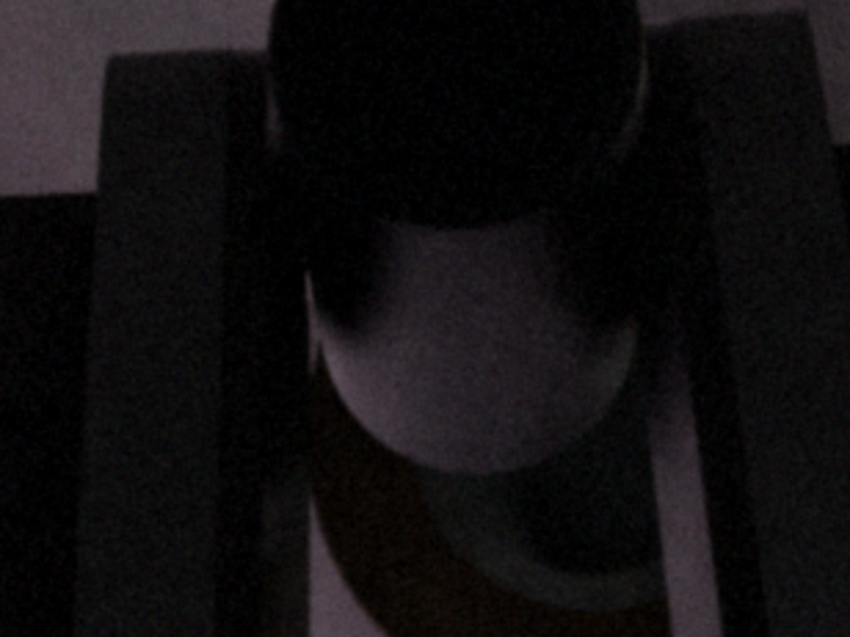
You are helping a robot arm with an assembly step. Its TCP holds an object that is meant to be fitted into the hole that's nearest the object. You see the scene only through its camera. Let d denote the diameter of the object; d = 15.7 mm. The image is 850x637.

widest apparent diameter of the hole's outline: 304 px
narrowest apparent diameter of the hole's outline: 297 px
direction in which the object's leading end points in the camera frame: [0.08, 0.28, 0.96]
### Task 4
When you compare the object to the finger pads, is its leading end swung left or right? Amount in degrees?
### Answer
0 degrees
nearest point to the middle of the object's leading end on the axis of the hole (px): (530, 352)
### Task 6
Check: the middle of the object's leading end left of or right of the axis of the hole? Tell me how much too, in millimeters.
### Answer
left, 2.6 mm
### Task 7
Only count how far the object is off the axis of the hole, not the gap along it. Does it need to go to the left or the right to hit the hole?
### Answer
right
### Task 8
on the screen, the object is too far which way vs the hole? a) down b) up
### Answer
b
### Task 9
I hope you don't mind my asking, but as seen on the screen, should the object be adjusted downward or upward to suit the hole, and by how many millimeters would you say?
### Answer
Downward, 1.8 mm
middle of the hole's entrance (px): (593, 421)
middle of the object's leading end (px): (477, 319)
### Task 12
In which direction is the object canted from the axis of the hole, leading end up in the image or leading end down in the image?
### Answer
down
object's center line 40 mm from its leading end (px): (456, 67)
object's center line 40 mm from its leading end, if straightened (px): (278, 111)
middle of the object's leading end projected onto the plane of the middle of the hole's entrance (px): (546, 392)
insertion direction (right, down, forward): [0.24, 0.24, 0.94]
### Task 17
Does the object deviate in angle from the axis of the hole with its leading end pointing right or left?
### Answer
left
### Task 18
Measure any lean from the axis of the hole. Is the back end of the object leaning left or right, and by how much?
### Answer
Right, 9°
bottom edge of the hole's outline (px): (597, 574)
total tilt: 10 degrees
